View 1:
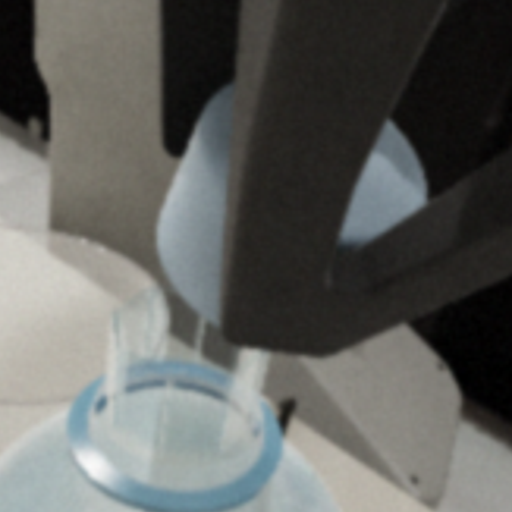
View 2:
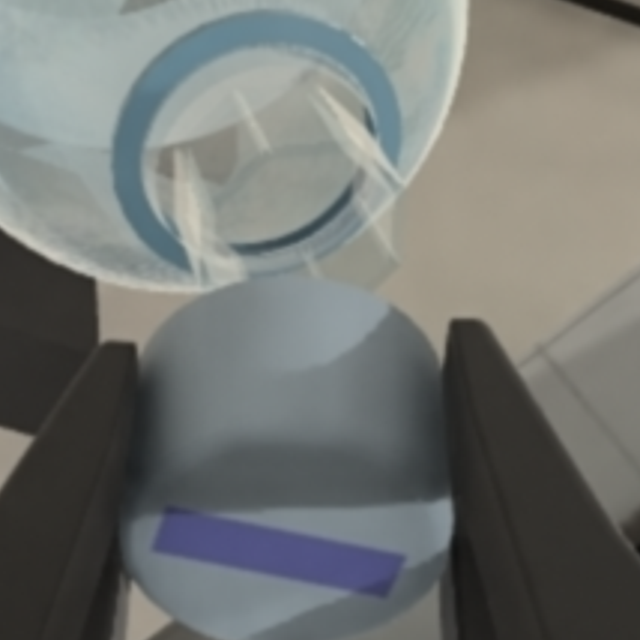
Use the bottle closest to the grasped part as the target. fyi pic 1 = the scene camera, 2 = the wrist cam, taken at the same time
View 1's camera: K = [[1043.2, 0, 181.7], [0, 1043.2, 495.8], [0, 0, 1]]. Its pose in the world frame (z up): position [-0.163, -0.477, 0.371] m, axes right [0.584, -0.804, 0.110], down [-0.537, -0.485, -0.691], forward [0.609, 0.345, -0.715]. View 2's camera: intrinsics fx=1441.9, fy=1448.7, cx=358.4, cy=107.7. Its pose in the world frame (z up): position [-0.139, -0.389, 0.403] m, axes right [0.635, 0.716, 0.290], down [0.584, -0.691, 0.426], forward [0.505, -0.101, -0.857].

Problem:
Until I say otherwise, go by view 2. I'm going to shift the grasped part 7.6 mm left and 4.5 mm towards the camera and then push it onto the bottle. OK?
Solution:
No. That move goes the wrong way. Tilt the grasped part's rear end 17 degrees right, pivoting on its leading end. Shift the grasped part 7.6 mm right and 4.5 mm towards the camera. Then push it straight on.
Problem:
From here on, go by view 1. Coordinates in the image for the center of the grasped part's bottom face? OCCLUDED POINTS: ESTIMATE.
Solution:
(266, 257)
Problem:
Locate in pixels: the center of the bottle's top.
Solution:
(190, 330)
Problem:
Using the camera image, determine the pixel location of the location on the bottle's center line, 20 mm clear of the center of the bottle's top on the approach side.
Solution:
(208, 202)
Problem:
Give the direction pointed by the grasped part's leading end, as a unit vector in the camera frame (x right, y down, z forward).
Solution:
[-0.27, 0.48, 0.83]
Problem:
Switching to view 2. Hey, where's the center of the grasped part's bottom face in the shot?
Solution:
(289, 396)
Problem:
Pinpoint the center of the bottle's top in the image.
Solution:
(304, 238)
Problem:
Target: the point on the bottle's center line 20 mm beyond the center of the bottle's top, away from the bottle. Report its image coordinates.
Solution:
(363, 353)
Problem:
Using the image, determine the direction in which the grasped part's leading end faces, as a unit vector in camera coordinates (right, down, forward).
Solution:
[-0.03, -0.55, 0.84]
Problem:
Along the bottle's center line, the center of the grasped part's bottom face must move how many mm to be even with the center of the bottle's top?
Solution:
15.5 mm
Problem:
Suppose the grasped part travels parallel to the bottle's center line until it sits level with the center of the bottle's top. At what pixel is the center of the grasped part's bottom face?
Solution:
(251, 304)
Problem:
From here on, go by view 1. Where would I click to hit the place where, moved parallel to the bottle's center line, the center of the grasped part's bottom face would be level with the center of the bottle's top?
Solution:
(247, 354)
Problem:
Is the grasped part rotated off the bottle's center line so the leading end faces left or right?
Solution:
left
